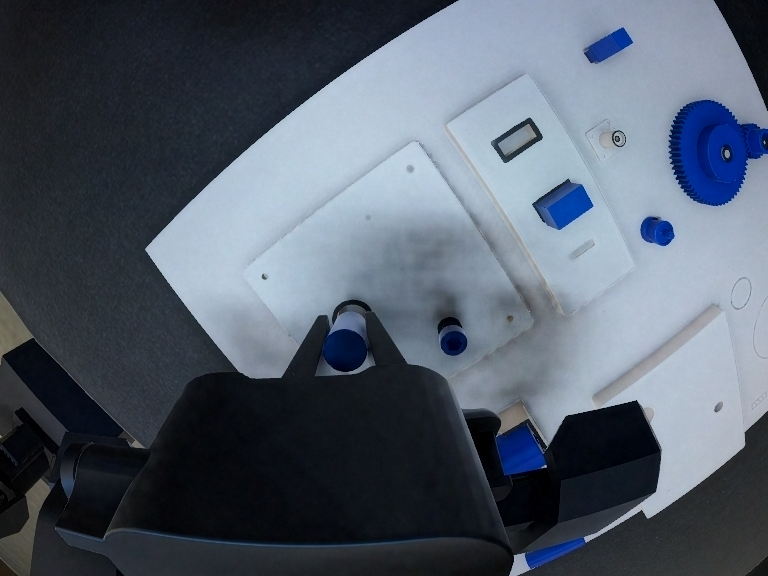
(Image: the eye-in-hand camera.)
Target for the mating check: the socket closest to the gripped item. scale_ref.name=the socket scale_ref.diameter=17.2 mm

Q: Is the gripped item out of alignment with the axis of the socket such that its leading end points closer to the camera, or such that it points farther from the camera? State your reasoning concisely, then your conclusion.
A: If it were straight, the gripped item would be seen about 23° from end-on
It's seen about 10° from end-on
Its tail end leans 23 - 10 = 13° closer to the camera, so its leading end points farther from the camera
=> Farther
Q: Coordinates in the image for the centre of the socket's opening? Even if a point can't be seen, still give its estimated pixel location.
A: (353, 320)
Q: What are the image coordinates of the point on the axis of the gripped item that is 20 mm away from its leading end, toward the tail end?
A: (348, 335)
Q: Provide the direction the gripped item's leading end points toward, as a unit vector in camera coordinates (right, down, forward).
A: [-0.04, -0.07, 1.00]
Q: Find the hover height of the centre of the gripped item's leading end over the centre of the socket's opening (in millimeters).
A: 8.9
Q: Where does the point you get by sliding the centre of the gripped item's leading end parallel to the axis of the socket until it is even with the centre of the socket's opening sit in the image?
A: (352, 321)
